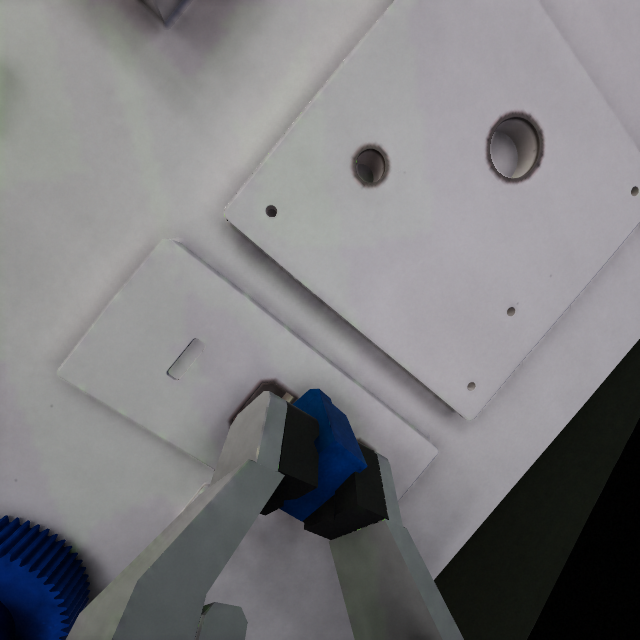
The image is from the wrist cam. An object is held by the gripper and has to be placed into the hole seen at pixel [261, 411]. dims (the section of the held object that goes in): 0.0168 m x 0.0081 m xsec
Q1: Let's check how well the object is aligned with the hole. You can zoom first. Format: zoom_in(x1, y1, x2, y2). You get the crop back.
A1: zoom_in(150, 320, 400, 570)
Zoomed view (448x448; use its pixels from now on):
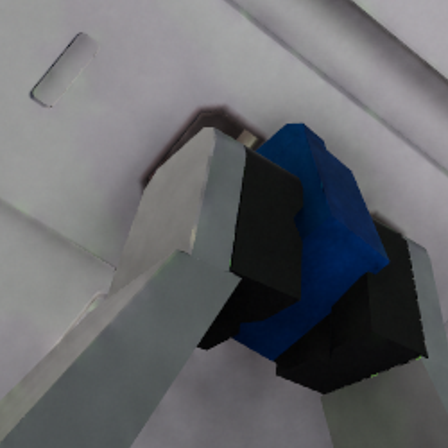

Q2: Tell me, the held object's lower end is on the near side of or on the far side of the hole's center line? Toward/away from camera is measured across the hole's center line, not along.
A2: Near side

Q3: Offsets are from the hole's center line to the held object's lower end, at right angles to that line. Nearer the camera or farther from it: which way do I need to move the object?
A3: Farther from it.

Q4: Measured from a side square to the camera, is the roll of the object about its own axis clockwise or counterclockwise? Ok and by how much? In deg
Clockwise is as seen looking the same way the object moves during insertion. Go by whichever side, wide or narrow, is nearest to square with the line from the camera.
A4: 33.5 degrees counterclockwise

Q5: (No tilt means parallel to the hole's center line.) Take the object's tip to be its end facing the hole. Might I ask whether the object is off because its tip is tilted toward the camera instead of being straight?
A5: Yes

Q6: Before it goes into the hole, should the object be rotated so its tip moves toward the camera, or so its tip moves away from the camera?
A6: It should be rotated so its tip moves away from the camera.

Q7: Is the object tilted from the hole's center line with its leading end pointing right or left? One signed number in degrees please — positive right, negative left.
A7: -2.3

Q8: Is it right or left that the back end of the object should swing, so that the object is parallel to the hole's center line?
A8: Left

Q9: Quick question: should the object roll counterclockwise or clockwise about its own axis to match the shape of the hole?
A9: Counterclockwise

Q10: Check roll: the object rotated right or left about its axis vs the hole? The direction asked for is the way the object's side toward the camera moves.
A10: Right

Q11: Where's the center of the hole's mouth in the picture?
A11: [199, 164]

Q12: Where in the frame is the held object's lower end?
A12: [274, 159]

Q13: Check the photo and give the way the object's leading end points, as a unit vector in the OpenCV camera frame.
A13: [-0.19, -0.33, 0.93]

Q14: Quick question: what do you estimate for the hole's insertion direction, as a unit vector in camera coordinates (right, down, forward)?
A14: [-0.15, -0.14, 0.98]

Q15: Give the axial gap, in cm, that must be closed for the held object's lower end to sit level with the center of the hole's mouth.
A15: 0.36 cm

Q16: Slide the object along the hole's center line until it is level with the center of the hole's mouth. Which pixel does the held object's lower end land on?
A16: [273, 149]

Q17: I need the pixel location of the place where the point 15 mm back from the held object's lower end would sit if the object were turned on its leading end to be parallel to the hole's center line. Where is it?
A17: [284, 208]

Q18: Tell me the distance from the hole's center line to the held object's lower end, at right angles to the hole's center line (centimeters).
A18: 1.34
